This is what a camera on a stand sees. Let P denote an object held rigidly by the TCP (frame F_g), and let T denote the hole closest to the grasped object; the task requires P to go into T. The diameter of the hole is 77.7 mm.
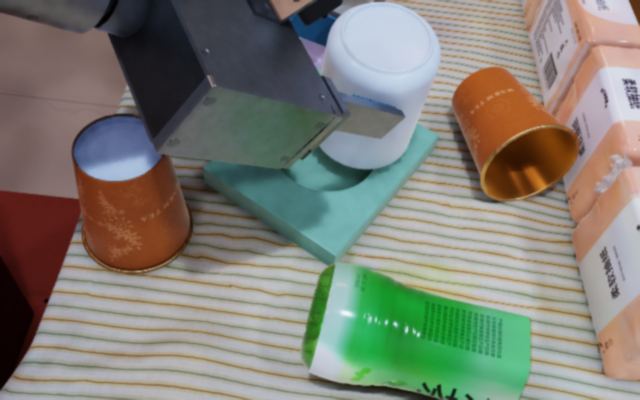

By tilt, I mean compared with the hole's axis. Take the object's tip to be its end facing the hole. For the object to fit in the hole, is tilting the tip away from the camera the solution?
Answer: No
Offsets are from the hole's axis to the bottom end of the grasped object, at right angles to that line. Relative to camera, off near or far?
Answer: Far
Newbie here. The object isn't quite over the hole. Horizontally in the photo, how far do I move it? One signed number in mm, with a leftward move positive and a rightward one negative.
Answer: +23.5 mm
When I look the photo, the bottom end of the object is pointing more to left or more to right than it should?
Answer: left
